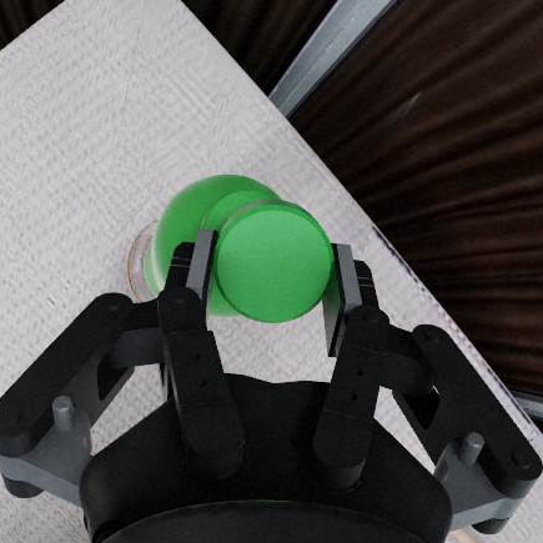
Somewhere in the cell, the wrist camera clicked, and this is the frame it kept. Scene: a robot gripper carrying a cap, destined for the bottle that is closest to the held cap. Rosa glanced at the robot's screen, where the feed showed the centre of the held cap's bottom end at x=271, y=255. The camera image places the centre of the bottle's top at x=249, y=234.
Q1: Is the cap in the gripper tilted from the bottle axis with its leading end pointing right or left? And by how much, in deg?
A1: right, 11°
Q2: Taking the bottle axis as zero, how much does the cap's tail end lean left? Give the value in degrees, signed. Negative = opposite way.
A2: +11
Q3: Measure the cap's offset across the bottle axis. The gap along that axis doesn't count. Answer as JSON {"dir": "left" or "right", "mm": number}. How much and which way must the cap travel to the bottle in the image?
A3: {"dir": "left", "mm": 6.2}
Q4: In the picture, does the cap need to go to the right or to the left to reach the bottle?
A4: It needs to go to the left.
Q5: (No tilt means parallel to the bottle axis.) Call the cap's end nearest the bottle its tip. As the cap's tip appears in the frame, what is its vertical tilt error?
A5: Tip tilted up
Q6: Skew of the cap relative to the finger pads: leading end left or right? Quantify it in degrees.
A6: 0°
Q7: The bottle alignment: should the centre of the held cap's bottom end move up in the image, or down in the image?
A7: up
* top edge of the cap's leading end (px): x=272, y=199
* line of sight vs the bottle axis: 13°
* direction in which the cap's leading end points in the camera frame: [-0.02, -0.28, 0.96]
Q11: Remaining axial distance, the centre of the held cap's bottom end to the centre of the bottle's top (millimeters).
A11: Unclear from nearly end-on: probably 0 to 18 mm. A look from the side would settle it.
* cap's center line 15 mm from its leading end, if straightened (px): x=282, y=252
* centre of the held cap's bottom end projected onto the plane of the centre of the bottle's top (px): x=265, y=257
